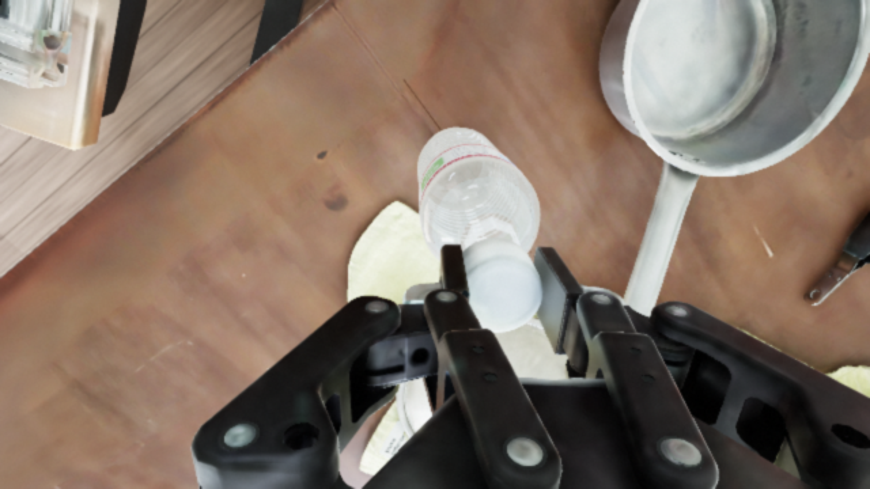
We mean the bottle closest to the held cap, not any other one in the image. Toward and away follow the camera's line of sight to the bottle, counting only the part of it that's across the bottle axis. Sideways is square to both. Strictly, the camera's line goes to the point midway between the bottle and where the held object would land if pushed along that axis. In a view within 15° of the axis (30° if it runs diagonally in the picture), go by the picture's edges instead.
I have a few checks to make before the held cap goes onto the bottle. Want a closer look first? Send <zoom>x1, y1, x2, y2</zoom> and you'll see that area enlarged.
<zoom>390, 170, 550, 330</zoom>
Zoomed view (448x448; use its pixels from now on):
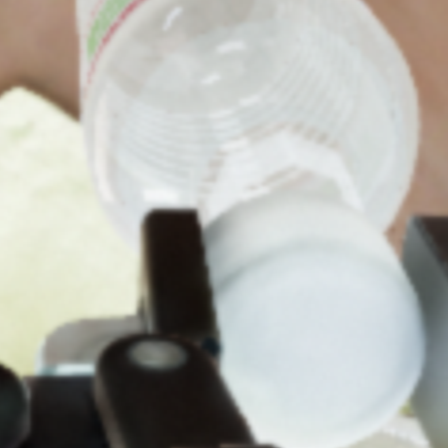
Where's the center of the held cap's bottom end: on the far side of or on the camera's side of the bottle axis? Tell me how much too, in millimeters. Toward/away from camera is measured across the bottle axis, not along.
7.7 mm to the camera's side
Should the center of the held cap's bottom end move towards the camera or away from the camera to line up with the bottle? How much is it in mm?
7.7 mm away
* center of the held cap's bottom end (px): [286, 295]
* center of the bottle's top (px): [293, 229]
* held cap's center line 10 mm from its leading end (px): [298, 329]
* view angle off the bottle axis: 23.9°
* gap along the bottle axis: 36.5 mm
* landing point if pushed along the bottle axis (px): [249, 198]
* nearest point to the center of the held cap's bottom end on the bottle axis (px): [338, 330]
